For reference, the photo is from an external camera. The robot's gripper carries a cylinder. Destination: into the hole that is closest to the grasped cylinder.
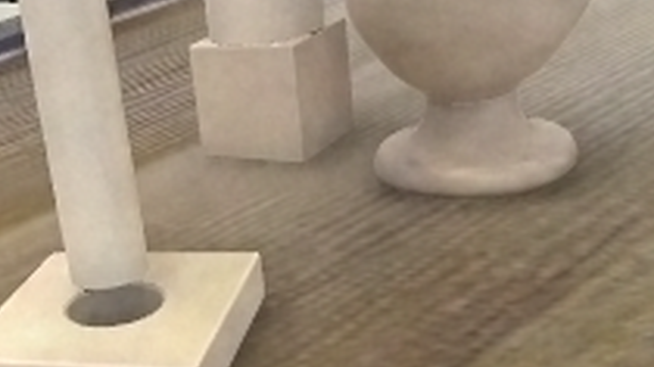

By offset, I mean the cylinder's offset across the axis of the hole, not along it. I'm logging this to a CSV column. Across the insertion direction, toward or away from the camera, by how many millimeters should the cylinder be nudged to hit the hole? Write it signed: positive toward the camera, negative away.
11.4
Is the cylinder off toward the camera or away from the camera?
away from the camera
